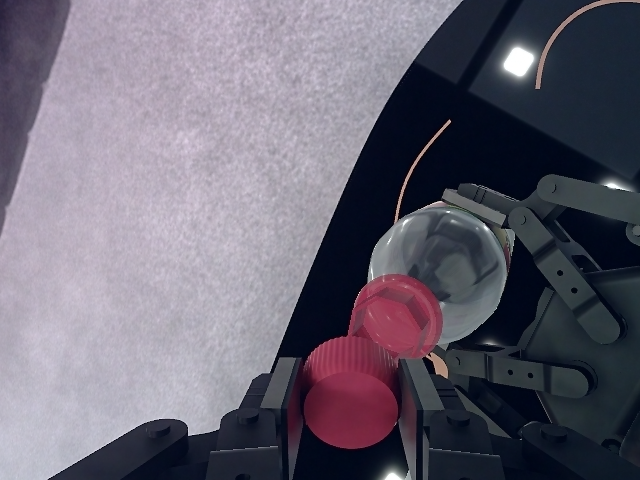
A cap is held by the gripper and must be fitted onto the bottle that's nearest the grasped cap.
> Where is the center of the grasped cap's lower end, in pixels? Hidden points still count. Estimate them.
(350, 377)
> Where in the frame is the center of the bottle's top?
(383, 333)
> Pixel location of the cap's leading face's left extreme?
(302, 379)
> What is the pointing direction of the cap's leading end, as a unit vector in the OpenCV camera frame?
[0.05, -0.35, 0.94]
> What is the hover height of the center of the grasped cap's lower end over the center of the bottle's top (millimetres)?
8.6 mm
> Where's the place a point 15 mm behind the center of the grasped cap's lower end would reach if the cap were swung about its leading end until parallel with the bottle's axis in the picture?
(333, 398)
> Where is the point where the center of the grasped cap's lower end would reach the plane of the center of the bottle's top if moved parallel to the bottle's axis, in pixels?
(358, 367)
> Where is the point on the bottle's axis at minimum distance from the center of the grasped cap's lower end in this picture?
(376, 342)
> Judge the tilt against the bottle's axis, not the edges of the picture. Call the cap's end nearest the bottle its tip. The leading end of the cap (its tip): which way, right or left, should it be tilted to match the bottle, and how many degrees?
Right, 19°
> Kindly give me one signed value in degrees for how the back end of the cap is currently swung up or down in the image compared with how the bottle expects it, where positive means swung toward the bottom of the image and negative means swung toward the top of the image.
+11°
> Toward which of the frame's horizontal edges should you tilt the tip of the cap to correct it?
Toward the bottom edge
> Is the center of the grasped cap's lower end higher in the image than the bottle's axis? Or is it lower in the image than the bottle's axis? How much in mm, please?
lower, 12.8 mm
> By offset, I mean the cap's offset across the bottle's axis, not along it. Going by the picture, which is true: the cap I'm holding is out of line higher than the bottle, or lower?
lower
